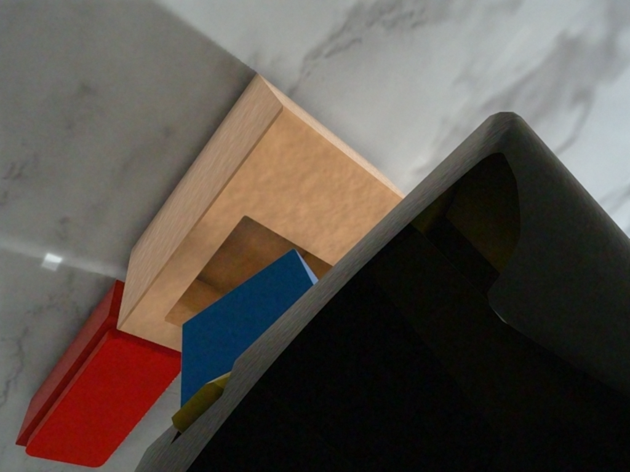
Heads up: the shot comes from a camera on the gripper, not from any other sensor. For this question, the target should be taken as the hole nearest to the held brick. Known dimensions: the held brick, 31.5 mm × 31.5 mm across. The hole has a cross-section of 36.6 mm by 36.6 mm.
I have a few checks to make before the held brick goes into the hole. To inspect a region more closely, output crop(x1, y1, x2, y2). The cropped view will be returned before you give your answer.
crop(90, 100, 410, 420)
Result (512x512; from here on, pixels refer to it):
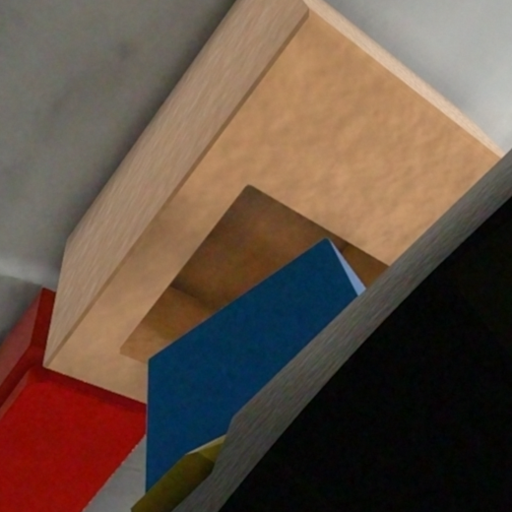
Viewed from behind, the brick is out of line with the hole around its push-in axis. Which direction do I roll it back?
Counterclockwise
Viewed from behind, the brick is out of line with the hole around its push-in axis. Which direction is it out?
Clockwise
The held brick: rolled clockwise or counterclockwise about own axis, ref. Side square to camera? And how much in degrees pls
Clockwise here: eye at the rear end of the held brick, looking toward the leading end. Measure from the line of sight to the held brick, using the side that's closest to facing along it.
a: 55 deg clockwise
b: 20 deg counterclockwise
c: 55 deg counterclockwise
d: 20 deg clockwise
b
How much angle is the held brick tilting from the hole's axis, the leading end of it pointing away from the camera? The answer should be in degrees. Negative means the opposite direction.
6
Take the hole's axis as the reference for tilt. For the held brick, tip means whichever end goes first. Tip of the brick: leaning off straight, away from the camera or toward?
Away
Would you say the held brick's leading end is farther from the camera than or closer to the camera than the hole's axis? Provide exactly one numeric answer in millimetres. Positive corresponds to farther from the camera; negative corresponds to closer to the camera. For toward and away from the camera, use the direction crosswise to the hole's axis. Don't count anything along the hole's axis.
0.4
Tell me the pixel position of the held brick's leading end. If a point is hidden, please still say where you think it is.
(296, 365)
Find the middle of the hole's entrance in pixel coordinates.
(273, 316)
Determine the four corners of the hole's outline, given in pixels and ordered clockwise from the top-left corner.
(247, 183), (418, 283), (293, 421), (116, 352)
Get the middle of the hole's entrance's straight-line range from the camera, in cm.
11.8 cm
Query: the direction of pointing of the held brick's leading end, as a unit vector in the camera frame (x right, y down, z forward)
[-0.26, -0.40, 0.88]
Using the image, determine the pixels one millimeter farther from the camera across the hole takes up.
4.6
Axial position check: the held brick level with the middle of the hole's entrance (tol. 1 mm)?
No
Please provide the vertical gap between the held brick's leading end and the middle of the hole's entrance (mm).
12.5 mm
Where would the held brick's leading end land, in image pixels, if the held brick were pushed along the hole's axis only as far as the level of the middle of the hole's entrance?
(283, 315)
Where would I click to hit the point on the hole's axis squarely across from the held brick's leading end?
(285, 366)
